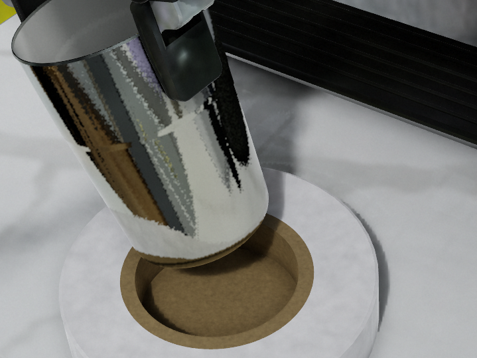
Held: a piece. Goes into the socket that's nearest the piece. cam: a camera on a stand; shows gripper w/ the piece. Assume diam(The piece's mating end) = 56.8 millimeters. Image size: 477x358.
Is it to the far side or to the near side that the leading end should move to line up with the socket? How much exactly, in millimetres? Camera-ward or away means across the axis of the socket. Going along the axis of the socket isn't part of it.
near side, 15.0 mm
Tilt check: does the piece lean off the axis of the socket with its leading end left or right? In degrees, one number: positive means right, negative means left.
15
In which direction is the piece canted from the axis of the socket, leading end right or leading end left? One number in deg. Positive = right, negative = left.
15
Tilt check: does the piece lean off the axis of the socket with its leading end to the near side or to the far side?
near side
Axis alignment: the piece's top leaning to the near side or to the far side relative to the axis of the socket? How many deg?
far side, 12°
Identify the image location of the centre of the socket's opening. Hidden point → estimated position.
(216, 273)
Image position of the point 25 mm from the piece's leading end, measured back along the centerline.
(180, 177)
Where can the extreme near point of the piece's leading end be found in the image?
(207, 267)
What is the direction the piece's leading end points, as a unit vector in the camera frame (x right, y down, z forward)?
[0.39, 0.77, 0.50]
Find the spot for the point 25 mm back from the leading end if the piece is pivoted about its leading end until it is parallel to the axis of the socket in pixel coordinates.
(198, 181)
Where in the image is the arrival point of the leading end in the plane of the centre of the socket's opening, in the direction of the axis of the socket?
(207, 245)
